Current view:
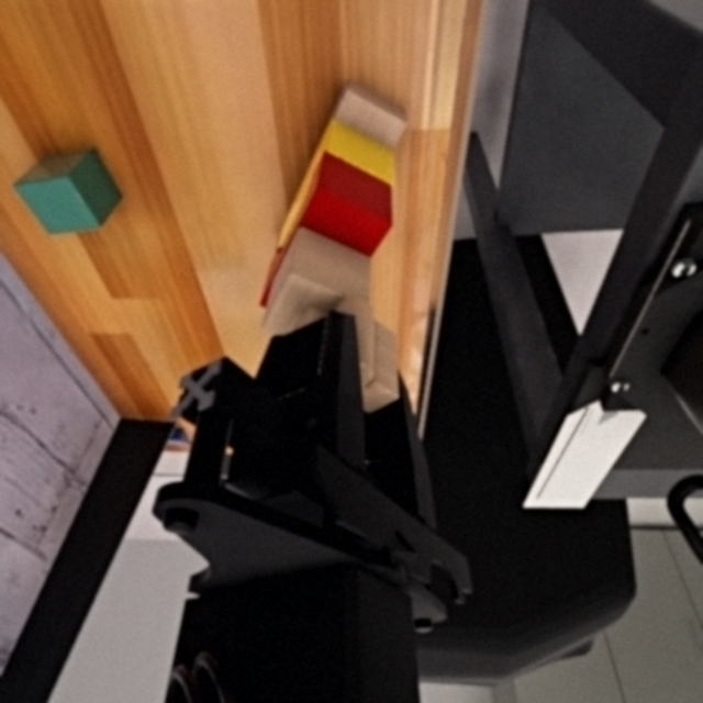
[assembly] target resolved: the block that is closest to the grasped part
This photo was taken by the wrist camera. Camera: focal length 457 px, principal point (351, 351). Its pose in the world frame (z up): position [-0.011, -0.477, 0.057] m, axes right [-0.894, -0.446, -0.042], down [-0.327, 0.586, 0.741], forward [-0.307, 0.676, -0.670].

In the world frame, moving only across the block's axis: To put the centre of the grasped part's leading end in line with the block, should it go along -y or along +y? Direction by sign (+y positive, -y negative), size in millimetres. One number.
5.0
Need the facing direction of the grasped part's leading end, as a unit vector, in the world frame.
[0.02, -0.04, -1.00]
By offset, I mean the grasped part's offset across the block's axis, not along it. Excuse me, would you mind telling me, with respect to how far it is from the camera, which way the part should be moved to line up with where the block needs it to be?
Farther from the camera
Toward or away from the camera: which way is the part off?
Toward the camera
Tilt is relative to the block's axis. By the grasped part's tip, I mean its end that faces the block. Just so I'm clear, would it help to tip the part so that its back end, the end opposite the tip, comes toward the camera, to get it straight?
Yes
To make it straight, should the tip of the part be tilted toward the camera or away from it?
The tip should be tilted 2° away from the camera.
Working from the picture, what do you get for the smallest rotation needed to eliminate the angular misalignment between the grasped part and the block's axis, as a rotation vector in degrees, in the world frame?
[2, 1, 0]
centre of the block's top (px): (313, 321)
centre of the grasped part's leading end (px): (345, 328)
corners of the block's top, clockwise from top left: (288, 275), (371, 308), (334, 359), (259, 332)
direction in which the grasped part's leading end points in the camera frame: [0.04, -0.77, 0.64]
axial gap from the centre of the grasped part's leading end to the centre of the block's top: 3.2 mm
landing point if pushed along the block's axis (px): (346, 321)
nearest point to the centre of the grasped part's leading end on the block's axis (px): (312, 327)
